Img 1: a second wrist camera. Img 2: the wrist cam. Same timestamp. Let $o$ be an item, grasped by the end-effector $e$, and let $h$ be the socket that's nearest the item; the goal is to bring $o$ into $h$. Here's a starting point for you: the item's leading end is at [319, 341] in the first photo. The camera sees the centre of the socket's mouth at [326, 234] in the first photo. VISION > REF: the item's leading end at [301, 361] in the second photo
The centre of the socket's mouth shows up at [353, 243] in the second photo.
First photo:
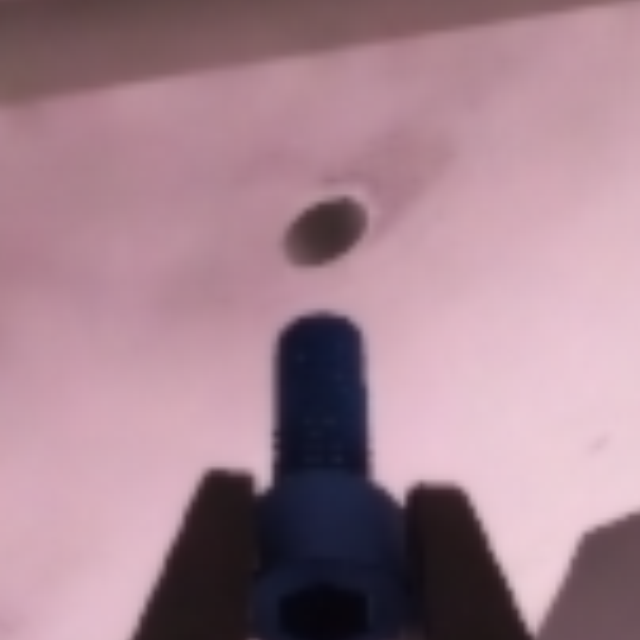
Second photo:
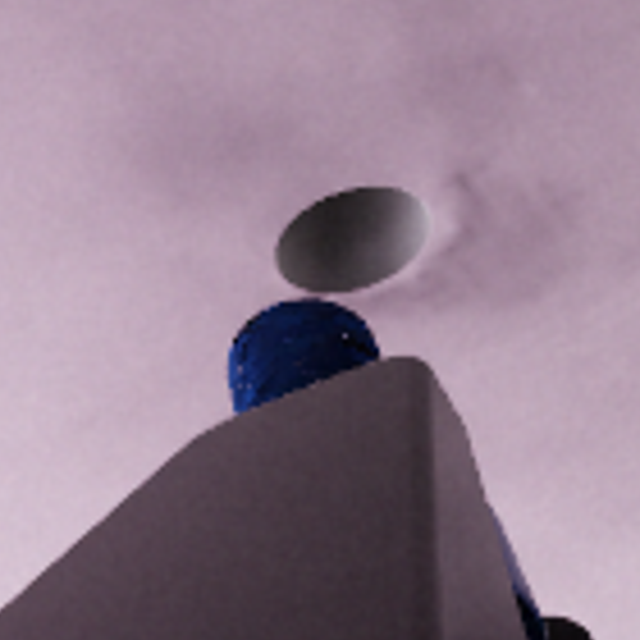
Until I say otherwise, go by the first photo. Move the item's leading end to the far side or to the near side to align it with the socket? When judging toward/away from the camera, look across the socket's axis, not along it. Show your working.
The first photo: leading end at [319, 341], socket at [326, 234]
The second photo: leading end at [301, 361], socket at [353, 243]
Let g be the gap along the axis, d the offset away from the first photo's camera, and s the offset to the right in the first photo
s ≈ -5.6 mm
In the first photo it looks 8.0 mm out along the axis: 0.8 g + 0.6 d + 0.02 s = 8.0
In the second photo it looks -4.6 mm across the axis (right is positive): -0.78 d + 0.63 s = -4.6
Solving: g = 9.1 mm, d = 1.4 mm
=> Near side

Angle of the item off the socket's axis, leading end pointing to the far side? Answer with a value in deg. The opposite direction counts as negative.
18

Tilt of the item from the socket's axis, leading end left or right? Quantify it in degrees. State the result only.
Right, 19°
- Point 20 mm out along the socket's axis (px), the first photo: [425, 395]
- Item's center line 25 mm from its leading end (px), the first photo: [324, 579]
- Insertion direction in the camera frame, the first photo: [-0.43, -0.59, 0.69]
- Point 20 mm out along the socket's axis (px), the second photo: [452, 535]
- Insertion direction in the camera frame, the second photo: [-0.22, -0.79, 0.57]
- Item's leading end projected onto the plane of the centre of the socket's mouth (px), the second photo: [263, 234]
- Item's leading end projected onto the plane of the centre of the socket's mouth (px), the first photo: [280, 271]
